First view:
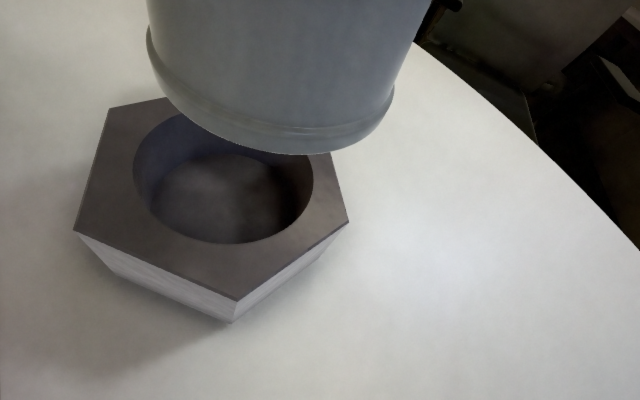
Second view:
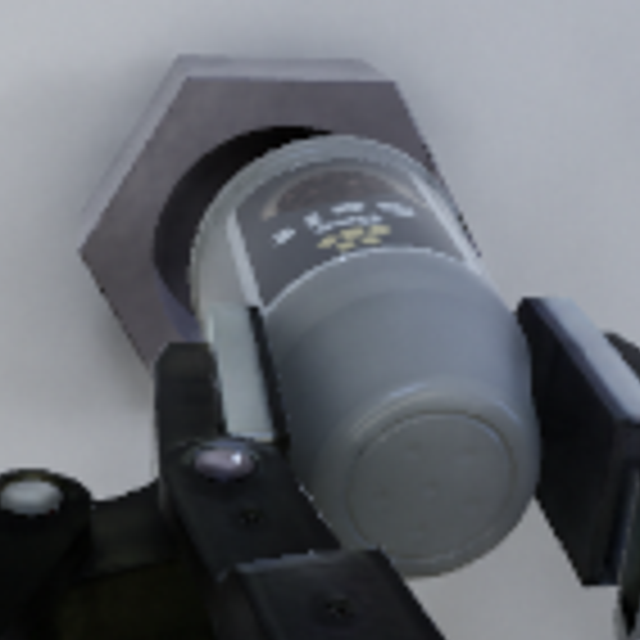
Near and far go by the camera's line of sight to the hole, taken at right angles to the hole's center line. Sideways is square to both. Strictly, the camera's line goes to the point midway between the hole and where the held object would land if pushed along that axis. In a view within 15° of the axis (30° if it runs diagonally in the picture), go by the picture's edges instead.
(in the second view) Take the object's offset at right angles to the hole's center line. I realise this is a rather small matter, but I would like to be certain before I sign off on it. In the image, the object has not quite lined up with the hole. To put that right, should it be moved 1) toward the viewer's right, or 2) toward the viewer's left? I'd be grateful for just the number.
2
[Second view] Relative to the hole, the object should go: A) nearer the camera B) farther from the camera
B
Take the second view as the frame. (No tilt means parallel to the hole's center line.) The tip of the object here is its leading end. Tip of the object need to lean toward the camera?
No
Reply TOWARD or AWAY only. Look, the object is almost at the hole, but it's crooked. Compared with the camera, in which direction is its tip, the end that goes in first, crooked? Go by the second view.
TOWARD
